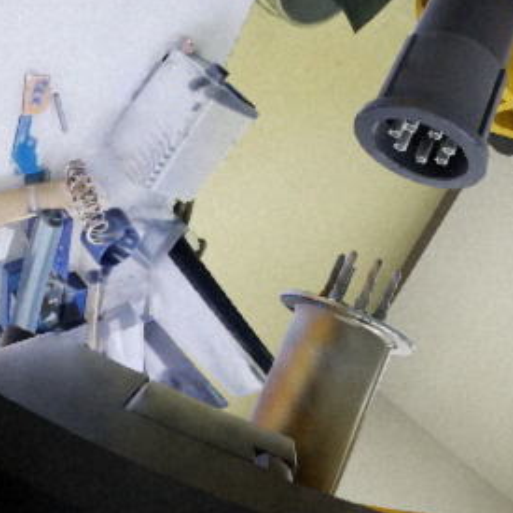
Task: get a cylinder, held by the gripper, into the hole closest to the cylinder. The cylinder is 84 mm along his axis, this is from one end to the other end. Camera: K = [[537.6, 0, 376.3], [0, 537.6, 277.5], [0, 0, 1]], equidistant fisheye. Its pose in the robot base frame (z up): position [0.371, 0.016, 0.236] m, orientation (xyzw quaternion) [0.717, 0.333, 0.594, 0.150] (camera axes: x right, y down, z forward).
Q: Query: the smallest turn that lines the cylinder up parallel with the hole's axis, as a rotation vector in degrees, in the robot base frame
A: [0, 1, 2]
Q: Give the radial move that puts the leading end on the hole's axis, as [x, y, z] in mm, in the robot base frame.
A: [-6.5, 0.4, 1.2]
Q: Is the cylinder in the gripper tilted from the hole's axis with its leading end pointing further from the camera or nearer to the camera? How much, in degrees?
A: Further, 1.7°
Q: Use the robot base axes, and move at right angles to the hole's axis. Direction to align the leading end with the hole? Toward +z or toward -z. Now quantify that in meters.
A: +z, 0.0012 m
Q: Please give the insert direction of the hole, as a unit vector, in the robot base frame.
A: [0.00, 0.94, -0.33]
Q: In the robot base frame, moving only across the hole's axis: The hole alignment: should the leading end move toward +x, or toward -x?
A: -x
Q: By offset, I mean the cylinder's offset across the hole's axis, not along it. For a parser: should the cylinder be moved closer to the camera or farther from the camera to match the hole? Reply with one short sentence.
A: It should be moved closer to the camera.
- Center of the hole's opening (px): [418, 151]
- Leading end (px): [371, 265]
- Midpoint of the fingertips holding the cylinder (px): [261, 511]
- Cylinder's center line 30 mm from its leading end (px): [314, 402]
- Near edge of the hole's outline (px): [429, 126]
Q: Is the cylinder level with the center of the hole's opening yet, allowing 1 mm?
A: No
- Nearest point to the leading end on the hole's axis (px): [374, 256]
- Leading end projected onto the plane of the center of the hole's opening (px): [413, 164]
